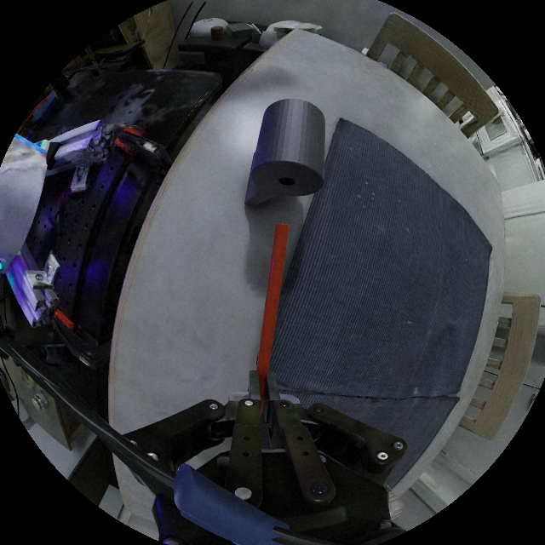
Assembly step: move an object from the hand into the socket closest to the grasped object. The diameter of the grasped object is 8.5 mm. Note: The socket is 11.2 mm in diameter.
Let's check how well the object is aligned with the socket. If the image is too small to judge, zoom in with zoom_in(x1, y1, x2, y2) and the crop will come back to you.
zoom_in(200, 120, 340, 260)
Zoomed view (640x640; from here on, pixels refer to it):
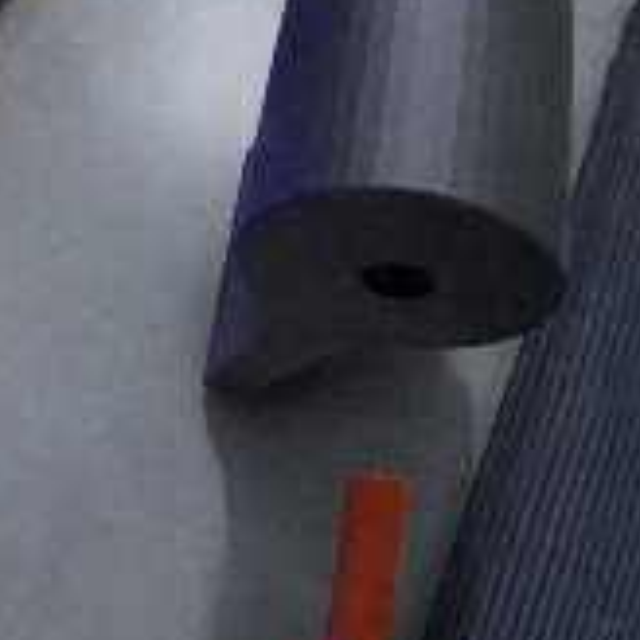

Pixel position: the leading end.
(377, 477)

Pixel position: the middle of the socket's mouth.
(398, 281)

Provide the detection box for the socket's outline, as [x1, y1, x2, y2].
[360, 263, 436, 299]

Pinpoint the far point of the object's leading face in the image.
(377, 481)

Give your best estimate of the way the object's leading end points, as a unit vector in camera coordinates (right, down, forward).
[0.13, -0.98, -0.12]

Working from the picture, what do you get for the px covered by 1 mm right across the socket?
6.9

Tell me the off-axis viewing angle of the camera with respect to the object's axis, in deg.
83°

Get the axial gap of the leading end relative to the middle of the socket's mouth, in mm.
31 mm

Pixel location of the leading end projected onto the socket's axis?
(373, 482)

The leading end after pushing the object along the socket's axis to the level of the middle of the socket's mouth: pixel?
(402, 274)

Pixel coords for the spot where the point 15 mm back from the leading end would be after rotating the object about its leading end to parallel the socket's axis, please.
(364, 586)

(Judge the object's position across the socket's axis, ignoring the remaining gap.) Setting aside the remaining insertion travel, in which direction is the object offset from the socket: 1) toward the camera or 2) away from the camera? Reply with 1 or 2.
1

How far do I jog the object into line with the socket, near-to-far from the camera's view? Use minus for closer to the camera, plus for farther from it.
+3 mm

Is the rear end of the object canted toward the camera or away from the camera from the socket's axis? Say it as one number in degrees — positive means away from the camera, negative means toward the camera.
9
